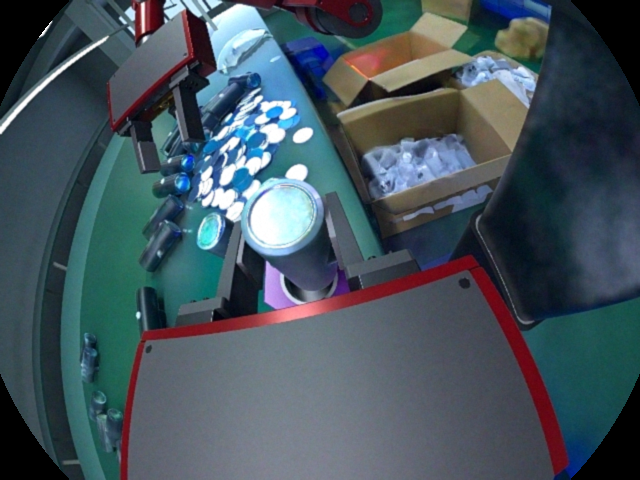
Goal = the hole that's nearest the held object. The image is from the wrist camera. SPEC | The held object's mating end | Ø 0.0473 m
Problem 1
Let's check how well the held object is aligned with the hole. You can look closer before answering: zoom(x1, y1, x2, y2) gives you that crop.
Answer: zoom(240, 200, 400, 360)
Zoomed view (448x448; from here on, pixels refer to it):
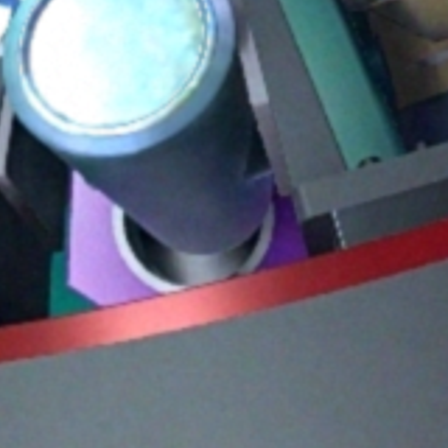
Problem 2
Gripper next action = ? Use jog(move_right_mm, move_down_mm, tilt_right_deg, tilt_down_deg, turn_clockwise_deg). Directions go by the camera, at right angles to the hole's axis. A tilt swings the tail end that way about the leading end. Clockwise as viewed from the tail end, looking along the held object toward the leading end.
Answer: jog(-4.4, 9.5, 4, 6, 0)
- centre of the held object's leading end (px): [203, 187]
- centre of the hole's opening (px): [192, 216]
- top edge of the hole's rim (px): [192, 147]
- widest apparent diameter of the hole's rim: 141 px
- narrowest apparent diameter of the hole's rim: 138 px
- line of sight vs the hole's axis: 9 degrees
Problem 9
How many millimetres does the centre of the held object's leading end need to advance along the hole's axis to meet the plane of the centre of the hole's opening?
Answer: Can't tell exactly when looking along the axis: about 0 to 16 mm. A look from the side would help.
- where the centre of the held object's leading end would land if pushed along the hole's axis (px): [204, 189]
